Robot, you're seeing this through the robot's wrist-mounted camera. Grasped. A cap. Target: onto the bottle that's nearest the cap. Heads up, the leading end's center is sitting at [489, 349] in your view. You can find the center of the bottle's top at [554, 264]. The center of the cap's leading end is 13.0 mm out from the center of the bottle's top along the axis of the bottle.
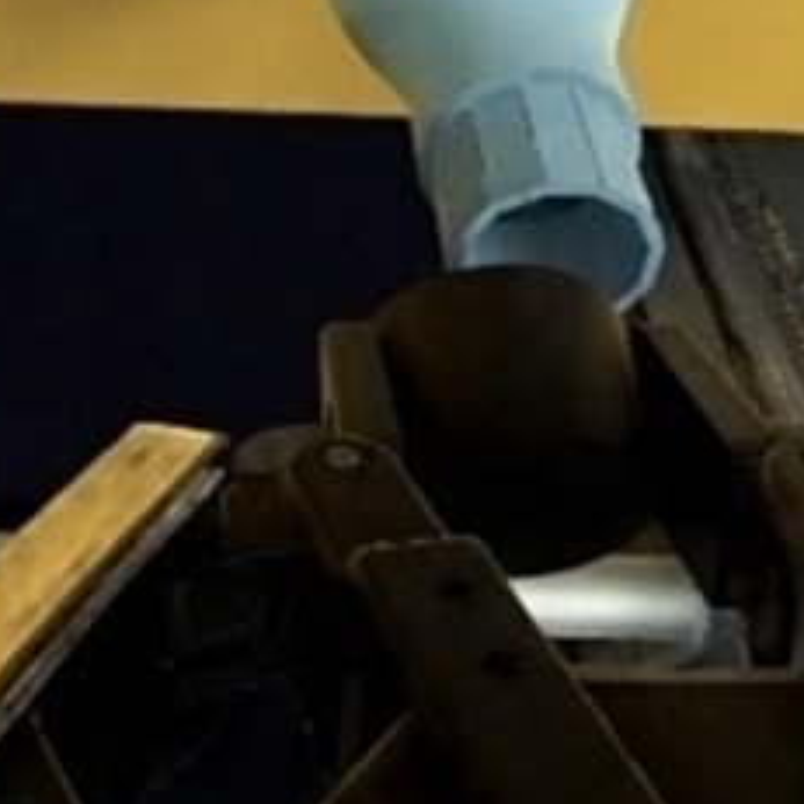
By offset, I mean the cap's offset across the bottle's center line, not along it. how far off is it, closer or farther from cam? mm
farther, 1.3 mm
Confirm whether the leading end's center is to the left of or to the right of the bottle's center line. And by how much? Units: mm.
11.8 mm left
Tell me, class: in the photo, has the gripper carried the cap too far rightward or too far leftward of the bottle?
It has carried it too far leftward.
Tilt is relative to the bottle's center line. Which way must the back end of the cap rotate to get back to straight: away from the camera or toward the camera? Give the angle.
Toward the camera, 4°
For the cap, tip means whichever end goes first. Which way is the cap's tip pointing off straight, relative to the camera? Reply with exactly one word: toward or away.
toward
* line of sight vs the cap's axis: 52°
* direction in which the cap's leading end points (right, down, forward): [0.02, -0.70, 0.71]
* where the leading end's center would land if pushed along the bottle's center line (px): [478, 286]
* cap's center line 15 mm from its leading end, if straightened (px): [505, 431]
